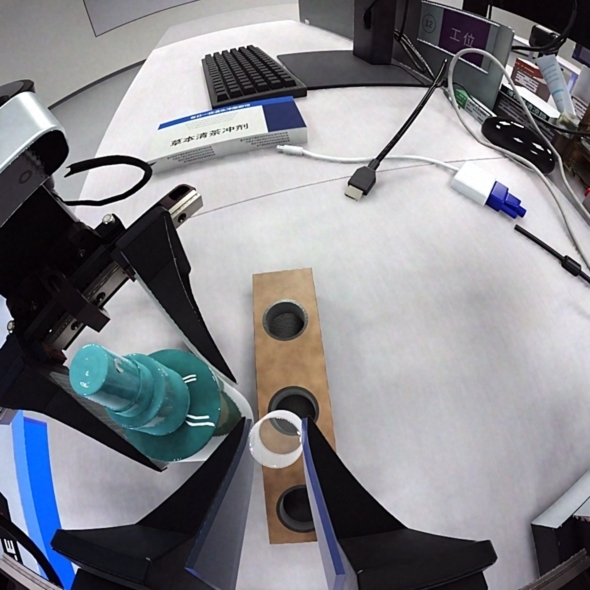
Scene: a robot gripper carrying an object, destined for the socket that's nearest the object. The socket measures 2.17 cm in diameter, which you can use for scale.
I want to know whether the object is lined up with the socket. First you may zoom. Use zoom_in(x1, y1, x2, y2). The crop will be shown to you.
zoom_in(210, 360, 350, 500)
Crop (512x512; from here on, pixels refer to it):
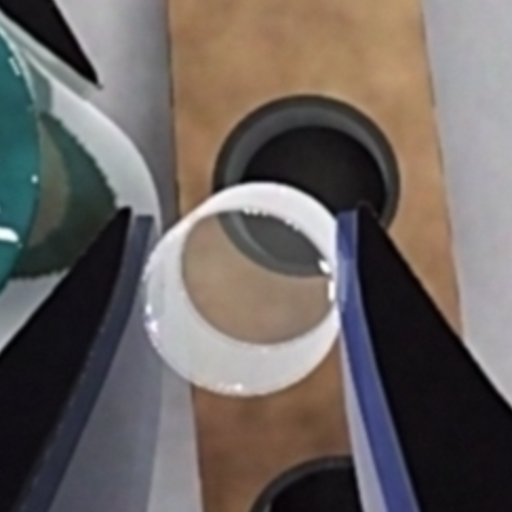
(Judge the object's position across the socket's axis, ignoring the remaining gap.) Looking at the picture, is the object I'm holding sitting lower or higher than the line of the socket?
lower
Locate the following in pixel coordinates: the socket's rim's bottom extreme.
[305, 264]
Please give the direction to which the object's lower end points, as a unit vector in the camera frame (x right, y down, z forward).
[0.04, 0.33, 0.94]
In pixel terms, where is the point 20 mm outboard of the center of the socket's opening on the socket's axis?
[294, 165]
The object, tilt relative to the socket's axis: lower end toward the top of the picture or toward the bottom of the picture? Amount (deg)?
up, 10.0°
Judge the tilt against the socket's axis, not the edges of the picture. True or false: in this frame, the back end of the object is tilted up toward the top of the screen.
False
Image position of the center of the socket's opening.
[305, 185]
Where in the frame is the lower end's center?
[262, 267]
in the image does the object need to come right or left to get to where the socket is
right
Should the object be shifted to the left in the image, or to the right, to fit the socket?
It should be shifted to the right.
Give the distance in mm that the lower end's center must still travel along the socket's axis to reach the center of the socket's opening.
Hard to tell from nearly end-on: roughly 8 to 23 mm. A look from the side would settle it.
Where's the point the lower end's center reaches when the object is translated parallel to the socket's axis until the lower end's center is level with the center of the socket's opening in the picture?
[274, 272]
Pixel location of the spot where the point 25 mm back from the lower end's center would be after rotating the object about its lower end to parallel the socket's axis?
[234, 257]
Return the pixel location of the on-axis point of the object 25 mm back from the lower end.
[240, 302]
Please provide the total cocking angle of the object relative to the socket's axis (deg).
10.1°
